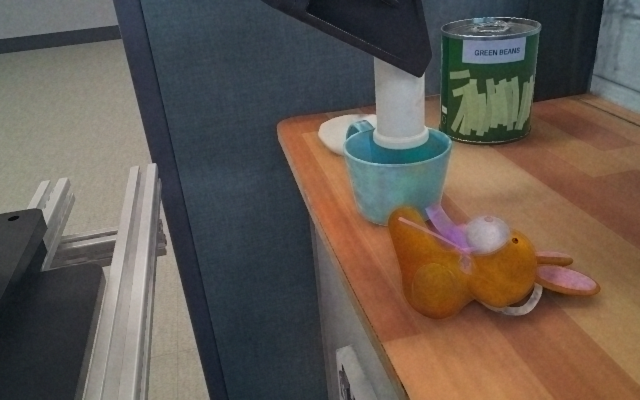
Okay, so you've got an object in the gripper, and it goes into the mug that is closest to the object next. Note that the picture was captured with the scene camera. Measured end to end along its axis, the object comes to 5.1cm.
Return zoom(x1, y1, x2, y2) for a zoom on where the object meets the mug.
zoom(330, 10, 510, 190)
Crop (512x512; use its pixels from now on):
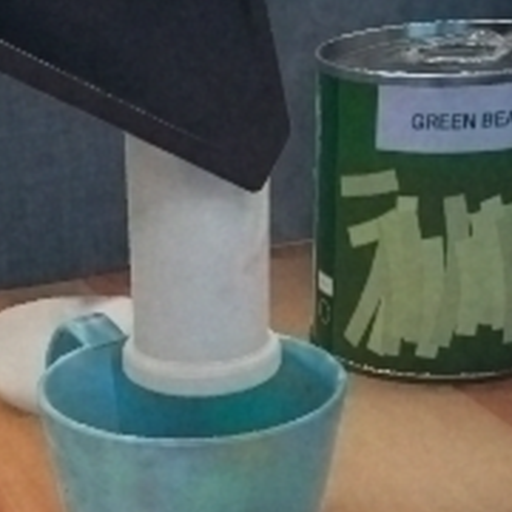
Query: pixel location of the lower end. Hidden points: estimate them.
x=201, y=367
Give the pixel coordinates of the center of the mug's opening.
x=189, y=378
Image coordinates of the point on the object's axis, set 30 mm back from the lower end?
x=198, y=213
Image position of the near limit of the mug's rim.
x=190, y=438
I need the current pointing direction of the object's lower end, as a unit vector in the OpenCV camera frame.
[0.09, 0.87, 0.48]
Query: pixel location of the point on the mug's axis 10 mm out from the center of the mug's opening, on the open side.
x=188, y=329
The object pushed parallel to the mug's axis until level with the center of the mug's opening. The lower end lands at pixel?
x=201, y=376
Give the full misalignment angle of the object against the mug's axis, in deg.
1°
